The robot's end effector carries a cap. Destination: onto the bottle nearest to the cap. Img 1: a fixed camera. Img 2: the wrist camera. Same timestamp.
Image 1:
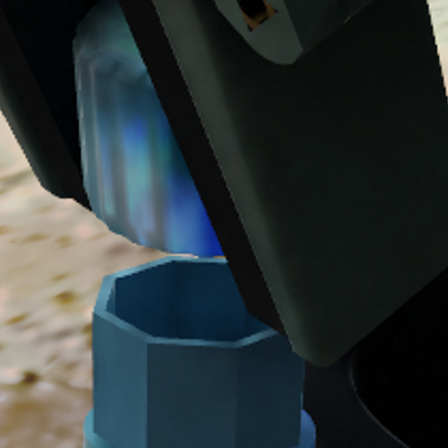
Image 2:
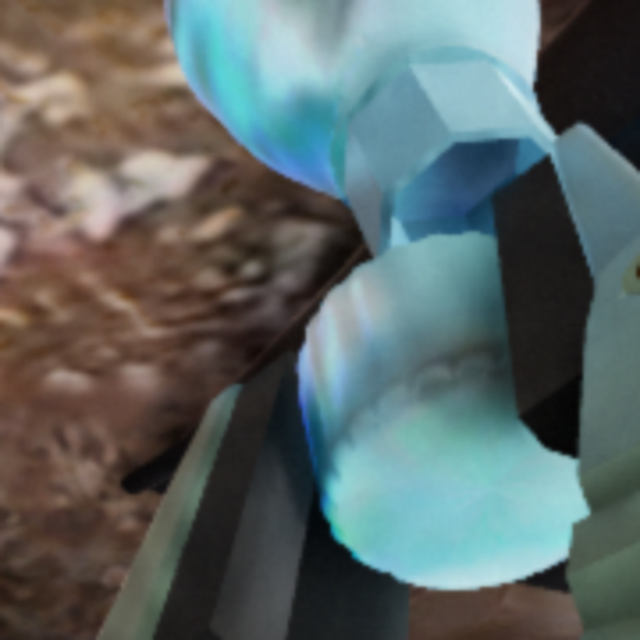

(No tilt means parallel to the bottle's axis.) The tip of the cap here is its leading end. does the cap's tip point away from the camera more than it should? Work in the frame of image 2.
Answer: yes
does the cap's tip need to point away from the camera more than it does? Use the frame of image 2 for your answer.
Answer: no
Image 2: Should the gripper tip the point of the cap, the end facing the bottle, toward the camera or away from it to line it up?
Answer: Toward the camera
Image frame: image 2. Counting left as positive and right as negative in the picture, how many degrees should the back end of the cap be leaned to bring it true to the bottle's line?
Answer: -5°
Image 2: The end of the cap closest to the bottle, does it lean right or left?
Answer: It leans right.
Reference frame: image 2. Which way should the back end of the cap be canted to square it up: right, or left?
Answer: It should be canted right.
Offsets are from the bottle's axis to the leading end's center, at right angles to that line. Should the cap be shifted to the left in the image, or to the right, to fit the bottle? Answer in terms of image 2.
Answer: It should be shifted to the right.
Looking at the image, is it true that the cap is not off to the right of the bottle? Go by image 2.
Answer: Yes
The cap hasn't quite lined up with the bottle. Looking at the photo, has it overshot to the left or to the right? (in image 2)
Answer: It has overshot to the left.
